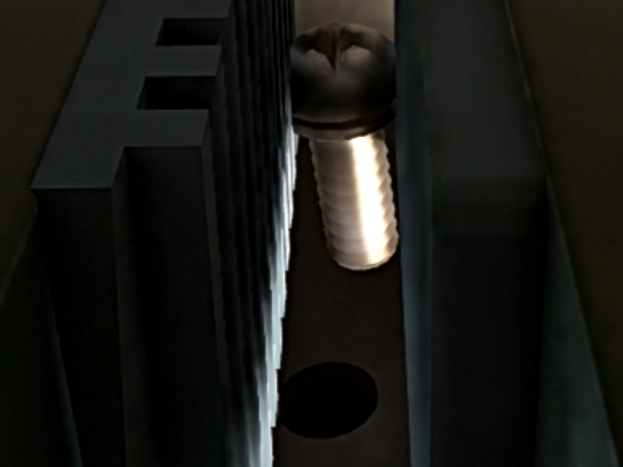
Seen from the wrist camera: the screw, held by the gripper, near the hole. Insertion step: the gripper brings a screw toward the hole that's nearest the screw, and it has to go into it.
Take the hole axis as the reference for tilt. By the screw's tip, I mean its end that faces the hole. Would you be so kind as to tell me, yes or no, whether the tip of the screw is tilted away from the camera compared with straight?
Yes
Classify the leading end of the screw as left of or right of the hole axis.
right
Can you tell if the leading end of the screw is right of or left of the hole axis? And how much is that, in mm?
4.0 mm right
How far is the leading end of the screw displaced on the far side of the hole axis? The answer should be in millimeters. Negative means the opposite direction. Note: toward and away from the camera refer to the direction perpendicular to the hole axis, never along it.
0.2
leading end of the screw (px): (363, 246)
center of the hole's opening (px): (327, 399)
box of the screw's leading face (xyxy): [327, 222, 399, 272]
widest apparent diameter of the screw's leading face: 72 px
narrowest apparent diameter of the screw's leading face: 49 px
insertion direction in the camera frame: [0.07, 0.84, 0.54]
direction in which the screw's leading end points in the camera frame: [0.08, 0.80, 0.60]
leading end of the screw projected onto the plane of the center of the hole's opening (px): (382, 386)
